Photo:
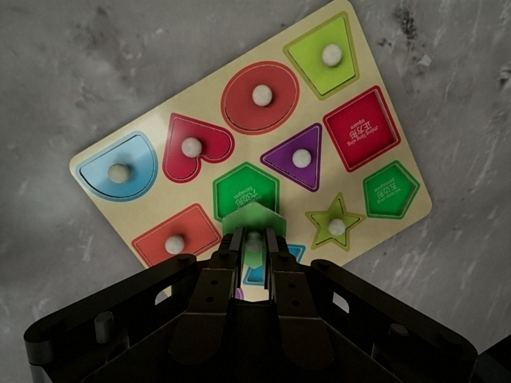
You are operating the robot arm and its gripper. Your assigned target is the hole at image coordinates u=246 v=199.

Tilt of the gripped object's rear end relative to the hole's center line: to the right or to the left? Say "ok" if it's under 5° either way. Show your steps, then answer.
Leading end at (254, 235)
10 mm back along its center line: (254, 241)
If it were straight, that would be at (255, 240)
The difference has a component of 2.0 px to the left
At about 1.52 px/mm, that's 2.0 / 1.52 = 1.3 mm
Its rear end leans asin(1.3 / 10) = 7° that way, so its leading end points to the right
=> Left
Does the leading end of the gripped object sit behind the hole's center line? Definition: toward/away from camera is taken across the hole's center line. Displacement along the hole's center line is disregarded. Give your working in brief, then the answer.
Leading end at (254, 235), hole at (246, 199)
Gap along the axis ≈ 18.3 mm
Pushed straight in, it lands at (251, 226)
Its miss has a component of 27.2 px away from the viewer
Scale that way ≈ 1.25 px/mm
Offset = 27.2 / 1.25 = 21.8 mm
=> Yes
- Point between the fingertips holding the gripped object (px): (253, 245)
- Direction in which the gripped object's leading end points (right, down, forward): [0.01, -0.26, 0.97]
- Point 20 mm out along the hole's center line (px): (248, 206)
